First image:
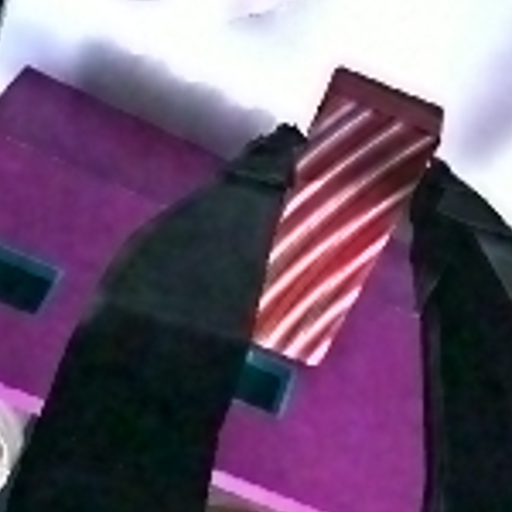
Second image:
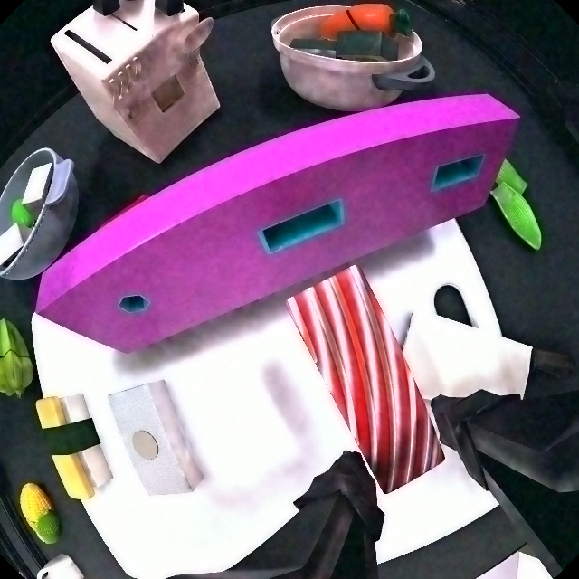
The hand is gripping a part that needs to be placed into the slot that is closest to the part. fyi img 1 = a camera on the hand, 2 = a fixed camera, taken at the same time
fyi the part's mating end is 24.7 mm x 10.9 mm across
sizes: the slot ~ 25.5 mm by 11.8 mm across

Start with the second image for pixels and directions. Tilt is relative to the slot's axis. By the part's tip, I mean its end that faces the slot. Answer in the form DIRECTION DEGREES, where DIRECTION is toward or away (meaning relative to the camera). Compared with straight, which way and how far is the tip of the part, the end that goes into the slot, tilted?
toward 22.8
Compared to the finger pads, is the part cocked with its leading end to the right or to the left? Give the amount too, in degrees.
right, 0.8°
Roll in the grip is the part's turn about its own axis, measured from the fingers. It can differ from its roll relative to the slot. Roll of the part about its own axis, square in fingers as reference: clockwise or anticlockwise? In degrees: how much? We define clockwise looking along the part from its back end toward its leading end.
clockwise, 8.8°
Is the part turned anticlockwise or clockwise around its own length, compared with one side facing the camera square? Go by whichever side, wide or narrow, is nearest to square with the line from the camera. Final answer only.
clockwise
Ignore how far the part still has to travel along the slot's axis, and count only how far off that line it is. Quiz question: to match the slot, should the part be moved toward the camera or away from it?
Toward it
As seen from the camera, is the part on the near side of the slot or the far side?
far
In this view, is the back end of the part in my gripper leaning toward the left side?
No
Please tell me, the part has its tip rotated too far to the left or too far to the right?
Too far to the left.
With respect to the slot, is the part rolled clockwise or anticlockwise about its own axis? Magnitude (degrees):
clockwise, 1.0°
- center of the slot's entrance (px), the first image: [239, 373]
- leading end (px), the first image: [275, 332]
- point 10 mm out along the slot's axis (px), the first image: [249, 365]
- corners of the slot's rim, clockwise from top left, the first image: [202, 331], [292, 369], [277, 415], [184, 377]
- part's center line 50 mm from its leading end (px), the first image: [345, 189]
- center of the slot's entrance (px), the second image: [303, 227]
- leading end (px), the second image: [320, 283]
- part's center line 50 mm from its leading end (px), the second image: [387, 419]
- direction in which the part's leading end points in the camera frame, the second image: [-0.45, -0.89, 0.10]
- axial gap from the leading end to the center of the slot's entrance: 16.7 mm
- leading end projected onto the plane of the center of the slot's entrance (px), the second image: [301, 243]
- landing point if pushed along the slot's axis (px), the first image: [258, 347]
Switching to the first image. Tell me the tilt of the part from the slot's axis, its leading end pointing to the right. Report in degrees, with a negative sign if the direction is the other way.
-1.8
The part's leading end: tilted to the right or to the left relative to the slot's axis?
left
